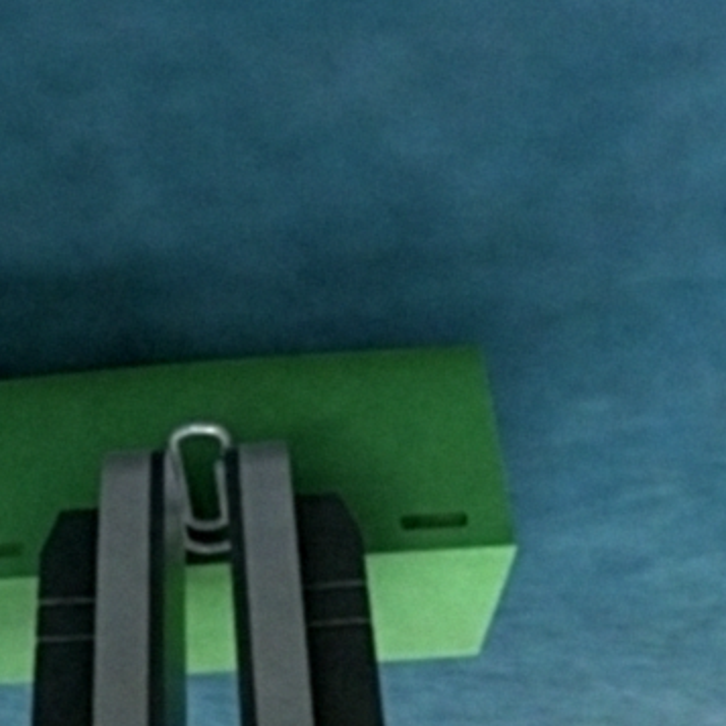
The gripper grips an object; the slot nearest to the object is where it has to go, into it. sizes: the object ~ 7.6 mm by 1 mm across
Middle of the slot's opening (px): [209, 535]
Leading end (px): [212, 550]
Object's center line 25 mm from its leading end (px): [195, 445]
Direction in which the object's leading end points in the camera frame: [0.04, 0.40, 0.92]
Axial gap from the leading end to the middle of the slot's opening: 0.2 mm
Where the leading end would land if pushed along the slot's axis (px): [212, 550]
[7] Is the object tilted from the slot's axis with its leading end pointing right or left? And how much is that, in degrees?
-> Left, 1 degree
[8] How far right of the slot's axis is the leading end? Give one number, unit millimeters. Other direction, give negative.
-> 0.0
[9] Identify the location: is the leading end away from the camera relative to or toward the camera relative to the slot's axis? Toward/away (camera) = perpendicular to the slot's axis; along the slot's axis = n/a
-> Toward
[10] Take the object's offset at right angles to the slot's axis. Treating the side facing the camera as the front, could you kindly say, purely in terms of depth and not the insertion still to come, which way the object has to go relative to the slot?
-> Toward the back
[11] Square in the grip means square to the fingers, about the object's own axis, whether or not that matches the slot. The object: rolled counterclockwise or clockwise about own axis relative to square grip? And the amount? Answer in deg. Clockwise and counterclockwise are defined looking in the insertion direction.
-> 0 degrees
